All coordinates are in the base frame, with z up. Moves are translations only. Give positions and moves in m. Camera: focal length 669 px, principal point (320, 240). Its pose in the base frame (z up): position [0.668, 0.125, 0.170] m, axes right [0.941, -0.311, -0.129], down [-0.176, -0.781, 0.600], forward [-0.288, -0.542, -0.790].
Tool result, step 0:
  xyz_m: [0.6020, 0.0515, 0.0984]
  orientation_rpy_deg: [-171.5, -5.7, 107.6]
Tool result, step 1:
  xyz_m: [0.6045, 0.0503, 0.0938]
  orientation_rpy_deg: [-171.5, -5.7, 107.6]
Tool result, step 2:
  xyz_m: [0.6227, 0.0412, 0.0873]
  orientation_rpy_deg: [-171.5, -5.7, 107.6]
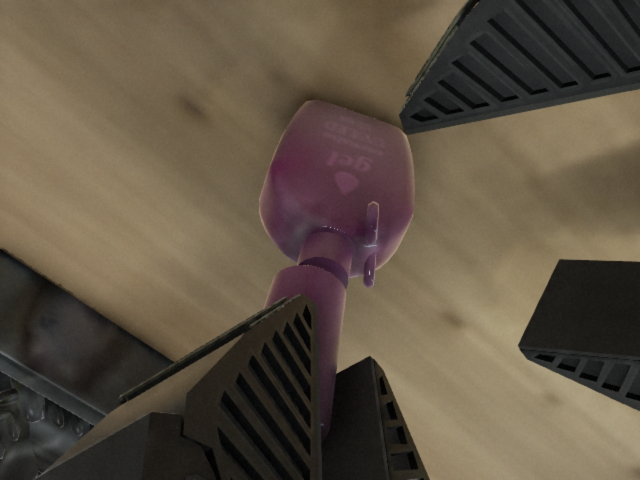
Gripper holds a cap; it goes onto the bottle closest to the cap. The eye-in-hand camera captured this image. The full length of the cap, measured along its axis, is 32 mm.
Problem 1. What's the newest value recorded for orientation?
[-171.5, -5.7, 107.6]
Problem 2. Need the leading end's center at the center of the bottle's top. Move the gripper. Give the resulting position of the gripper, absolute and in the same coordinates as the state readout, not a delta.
[0.6237, 0.0388, 0.0817]
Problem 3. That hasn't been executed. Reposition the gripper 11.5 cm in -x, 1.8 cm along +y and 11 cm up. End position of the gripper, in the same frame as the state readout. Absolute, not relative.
[0.5077, 0.0592, 0.1973]
